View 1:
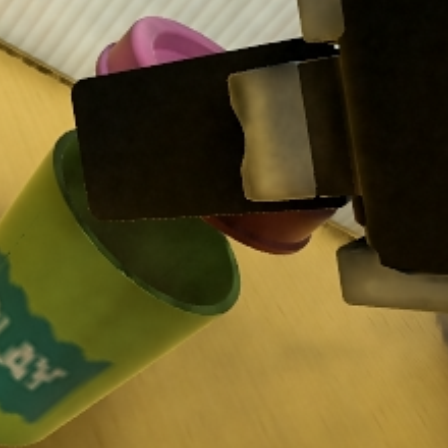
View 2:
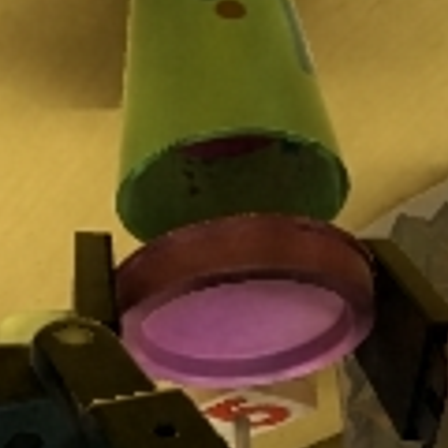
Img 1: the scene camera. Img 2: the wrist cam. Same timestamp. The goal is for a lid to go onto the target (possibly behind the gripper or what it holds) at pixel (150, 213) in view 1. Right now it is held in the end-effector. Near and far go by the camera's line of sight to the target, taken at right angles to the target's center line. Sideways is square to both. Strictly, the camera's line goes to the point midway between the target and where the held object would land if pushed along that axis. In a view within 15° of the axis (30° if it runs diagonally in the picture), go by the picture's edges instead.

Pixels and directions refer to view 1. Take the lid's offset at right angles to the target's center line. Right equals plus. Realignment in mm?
2 mm
